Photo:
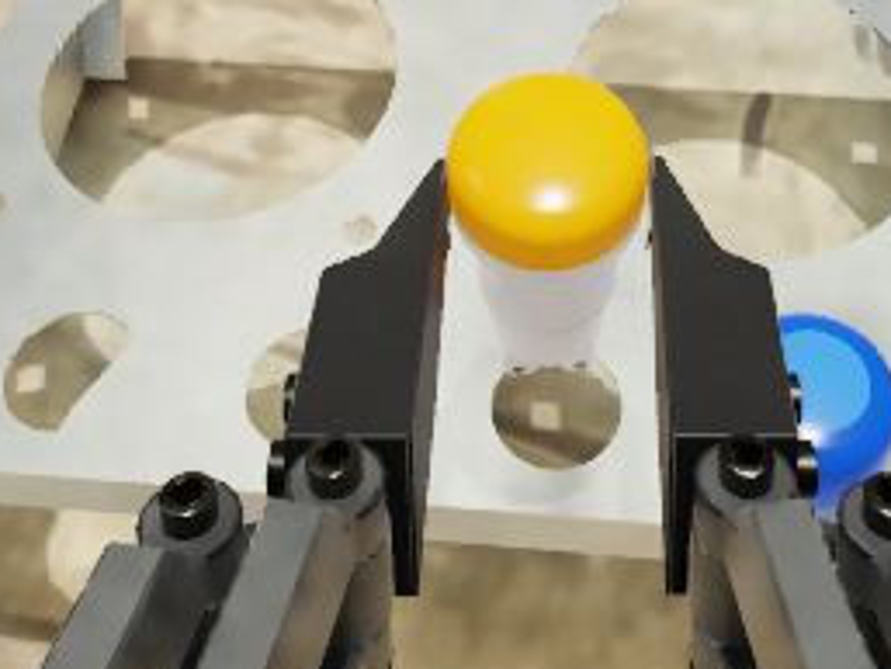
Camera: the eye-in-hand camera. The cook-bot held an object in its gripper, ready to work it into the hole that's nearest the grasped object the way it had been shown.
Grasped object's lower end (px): x=546, y=341
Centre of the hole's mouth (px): x=556, y=404
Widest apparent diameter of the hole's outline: 132 px
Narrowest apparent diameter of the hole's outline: 126 px
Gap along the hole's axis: 21.9 mm
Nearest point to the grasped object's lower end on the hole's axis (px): x=556, y=325
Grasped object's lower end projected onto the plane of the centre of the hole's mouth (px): x=546, y=420
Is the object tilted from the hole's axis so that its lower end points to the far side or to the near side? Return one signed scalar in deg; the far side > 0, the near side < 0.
3
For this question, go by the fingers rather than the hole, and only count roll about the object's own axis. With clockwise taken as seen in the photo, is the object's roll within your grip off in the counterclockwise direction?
Yes
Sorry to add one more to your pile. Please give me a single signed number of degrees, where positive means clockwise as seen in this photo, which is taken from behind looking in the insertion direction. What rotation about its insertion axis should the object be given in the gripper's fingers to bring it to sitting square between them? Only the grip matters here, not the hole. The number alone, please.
5
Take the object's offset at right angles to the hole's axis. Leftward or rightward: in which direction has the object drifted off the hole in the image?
Leftward
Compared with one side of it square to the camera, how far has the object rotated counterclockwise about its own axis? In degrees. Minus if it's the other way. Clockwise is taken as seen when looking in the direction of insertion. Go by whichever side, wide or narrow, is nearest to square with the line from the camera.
5
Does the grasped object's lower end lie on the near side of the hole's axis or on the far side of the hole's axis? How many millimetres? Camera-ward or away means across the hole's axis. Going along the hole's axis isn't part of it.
Near side, 2.7 mm
